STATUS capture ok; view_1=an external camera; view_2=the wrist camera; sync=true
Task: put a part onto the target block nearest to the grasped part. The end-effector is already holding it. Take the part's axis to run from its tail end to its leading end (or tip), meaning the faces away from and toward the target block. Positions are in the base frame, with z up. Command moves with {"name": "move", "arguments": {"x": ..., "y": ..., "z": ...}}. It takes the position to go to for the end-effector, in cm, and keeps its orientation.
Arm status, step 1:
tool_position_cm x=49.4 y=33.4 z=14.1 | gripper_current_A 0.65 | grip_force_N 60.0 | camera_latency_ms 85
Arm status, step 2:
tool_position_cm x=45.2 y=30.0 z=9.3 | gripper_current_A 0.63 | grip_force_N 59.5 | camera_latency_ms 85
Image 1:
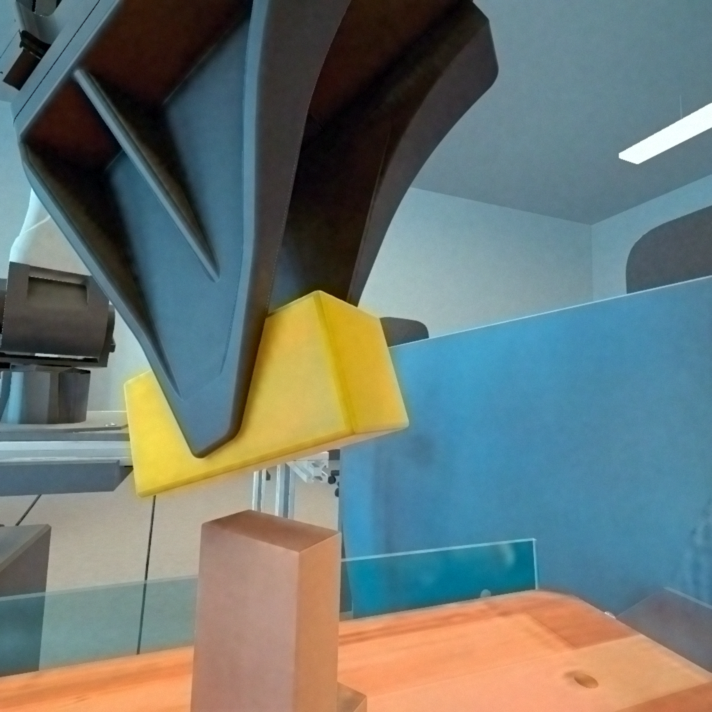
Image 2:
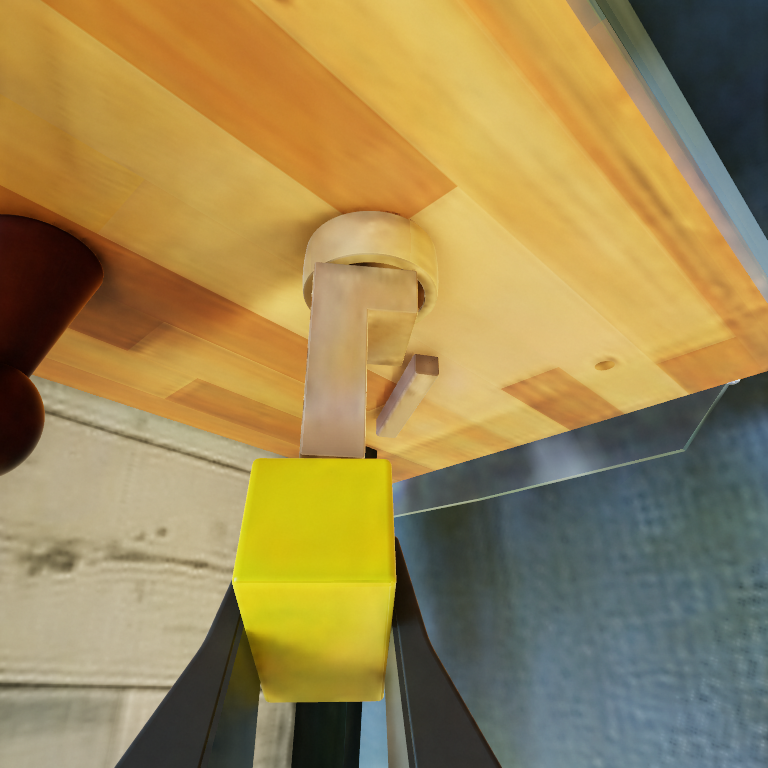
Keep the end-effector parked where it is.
{"name": "move", "arguments": {"x": 45.2, "y": 30.0, "z": 9.3}}

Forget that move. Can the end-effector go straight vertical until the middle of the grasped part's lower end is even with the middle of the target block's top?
{"name": "move", "arguments": {"x": 45.2, "y": 30.0, "z": 7.9}}
